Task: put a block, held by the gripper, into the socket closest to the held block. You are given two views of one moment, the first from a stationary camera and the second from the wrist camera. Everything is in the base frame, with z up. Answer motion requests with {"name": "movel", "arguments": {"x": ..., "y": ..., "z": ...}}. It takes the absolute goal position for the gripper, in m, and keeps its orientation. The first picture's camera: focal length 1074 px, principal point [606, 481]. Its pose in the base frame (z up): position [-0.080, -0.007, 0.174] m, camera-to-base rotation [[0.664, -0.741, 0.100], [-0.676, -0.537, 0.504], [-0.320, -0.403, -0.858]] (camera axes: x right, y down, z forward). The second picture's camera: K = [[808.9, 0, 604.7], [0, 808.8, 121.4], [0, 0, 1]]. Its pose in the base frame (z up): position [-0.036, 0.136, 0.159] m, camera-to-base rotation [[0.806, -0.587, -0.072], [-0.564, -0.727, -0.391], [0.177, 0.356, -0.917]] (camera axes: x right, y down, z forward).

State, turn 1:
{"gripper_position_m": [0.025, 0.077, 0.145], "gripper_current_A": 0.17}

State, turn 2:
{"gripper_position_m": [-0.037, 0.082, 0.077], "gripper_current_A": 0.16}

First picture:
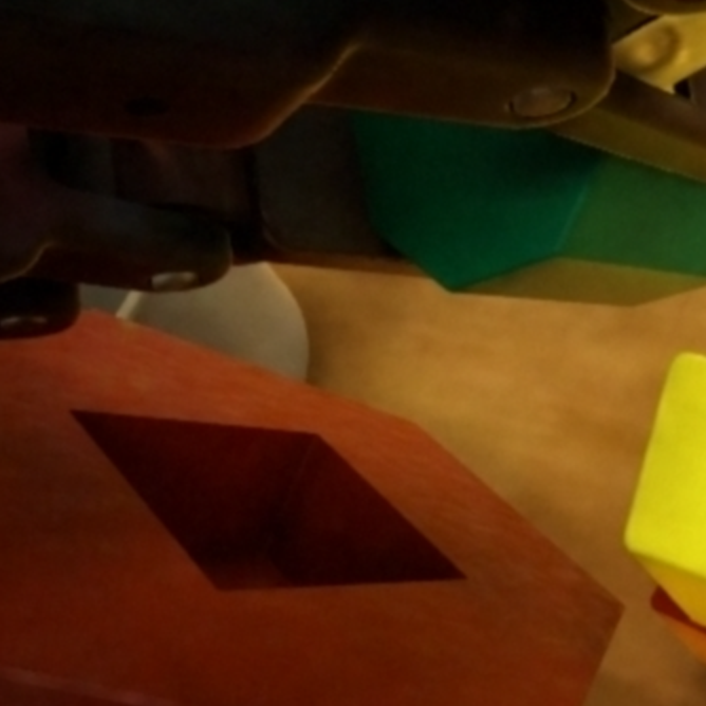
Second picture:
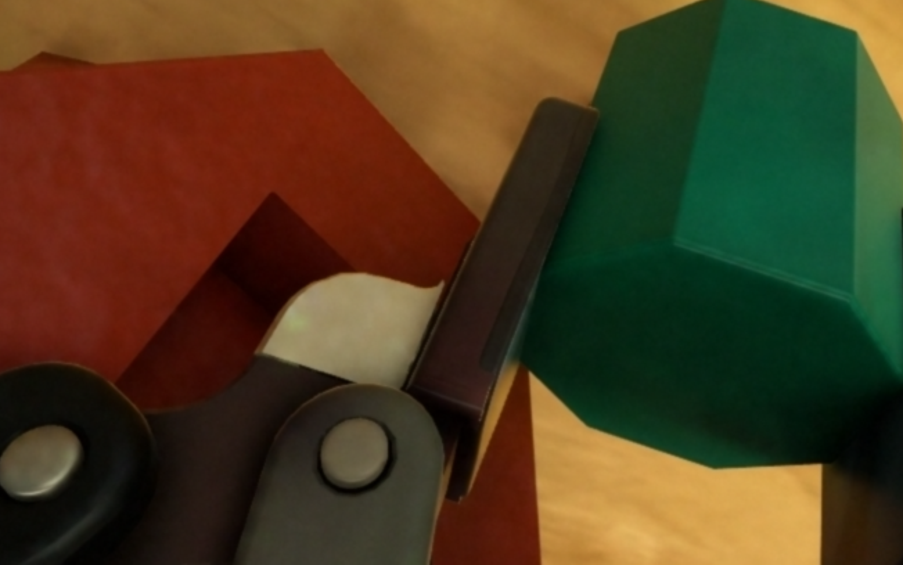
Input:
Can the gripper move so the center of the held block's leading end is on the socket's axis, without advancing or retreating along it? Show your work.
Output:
Now at [-0.037, 0.082, 0.077]
Move by [-0.006, 0.007, 0.013]
x: -0.037 - 0.006 = -0.043
y: 0.082 + 0.007 = 0.089
z: 0.077 + 0.013 = 0.090
So: {"name": "movel", "arguments": {"x": -0.043, "y": 0.089, "z": 0.090}}

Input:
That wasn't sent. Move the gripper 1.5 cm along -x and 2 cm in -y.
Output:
{"name": "movel", "arguments": {"x": -0.052, "y": 0.062, "z": 0.077}}

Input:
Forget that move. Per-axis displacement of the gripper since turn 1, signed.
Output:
[-0.062, 0.005, -0.068]
